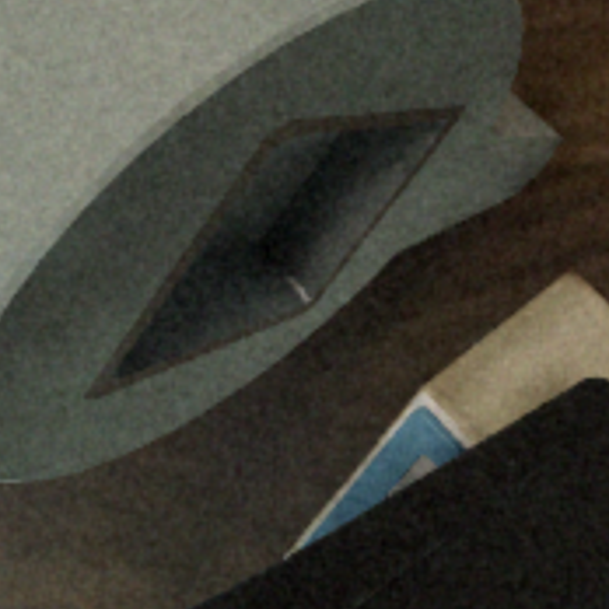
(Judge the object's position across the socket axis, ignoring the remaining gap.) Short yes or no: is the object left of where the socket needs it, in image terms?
Yes
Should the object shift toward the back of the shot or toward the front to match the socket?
Toward the front
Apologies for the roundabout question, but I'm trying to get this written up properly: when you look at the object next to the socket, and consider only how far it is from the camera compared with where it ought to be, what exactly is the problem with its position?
It's too far from the camera
